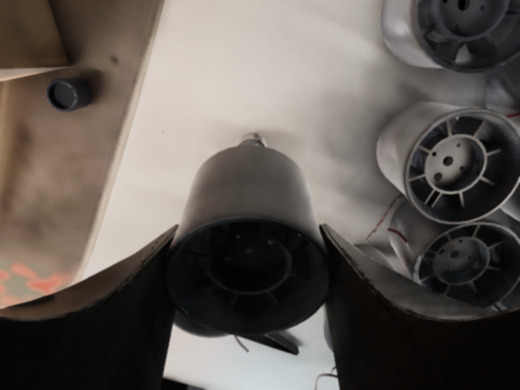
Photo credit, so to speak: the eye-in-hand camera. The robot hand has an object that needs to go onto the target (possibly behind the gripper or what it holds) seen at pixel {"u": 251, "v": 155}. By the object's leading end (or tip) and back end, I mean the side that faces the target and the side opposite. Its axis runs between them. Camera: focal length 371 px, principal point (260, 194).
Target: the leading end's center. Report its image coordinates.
(250, 197)
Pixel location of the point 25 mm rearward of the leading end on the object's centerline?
(249, 234)
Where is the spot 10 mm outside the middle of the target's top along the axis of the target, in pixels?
(251, 160)
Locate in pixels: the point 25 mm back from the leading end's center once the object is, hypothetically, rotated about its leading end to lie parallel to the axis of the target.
(249, 221)
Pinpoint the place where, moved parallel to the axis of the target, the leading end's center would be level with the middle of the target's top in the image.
(251, 169)
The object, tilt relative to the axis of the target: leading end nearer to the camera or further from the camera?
nearer
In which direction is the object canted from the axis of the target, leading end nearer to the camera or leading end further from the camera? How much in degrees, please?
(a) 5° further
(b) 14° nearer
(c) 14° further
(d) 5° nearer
b
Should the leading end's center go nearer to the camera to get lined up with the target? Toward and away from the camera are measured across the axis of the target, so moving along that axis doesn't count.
yes
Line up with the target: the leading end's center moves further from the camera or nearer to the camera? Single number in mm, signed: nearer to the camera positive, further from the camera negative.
8
